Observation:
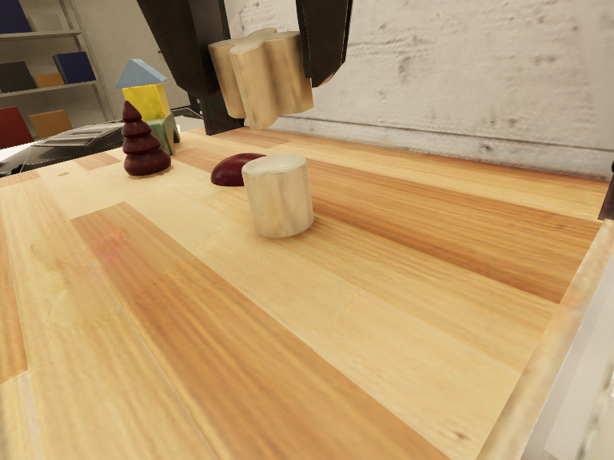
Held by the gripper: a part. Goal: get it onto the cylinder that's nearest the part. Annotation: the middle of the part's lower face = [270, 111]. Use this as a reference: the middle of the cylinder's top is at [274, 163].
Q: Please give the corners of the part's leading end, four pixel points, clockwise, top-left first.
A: [227, 115], [281, 94], [315, 107], [256, 132]
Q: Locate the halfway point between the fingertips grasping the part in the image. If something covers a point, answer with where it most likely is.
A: [263, 86]
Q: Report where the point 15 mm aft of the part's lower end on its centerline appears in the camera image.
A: [261, 69]
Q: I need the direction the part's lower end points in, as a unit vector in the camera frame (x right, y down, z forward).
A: [0.14, 0.75, 0.65]
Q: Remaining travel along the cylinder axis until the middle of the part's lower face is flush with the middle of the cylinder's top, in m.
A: 0.023 m
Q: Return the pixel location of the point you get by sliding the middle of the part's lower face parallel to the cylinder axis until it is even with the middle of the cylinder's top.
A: [279, 169]
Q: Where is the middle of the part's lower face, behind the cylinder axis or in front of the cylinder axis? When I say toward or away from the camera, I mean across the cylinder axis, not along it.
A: In front
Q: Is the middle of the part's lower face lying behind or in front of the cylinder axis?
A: In front
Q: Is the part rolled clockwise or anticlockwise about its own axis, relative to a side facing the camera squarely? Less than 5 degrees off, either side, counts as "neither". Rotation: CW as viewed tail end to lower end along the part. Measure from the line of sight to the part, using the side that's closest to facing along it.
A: Anticlockwise
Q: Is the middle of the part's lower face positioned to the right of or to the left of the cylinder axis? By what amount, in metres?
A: Right, 0.002 m
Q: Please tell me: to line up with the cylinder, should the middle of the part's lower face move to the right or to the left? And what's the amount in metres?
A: Left, 0.002 m
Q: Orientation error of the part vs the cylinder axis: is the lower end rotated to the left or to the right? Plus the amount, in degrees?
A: Right, 4 degrees
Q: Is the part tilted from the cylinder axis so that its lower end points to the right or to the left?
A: Right
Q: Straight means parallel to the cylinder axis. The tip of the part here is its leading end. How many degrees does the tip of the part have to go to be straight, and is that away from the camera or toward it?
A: 12°, toward the camera
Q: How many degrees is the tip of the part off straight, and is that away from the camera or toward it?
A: 12°, away from the camera
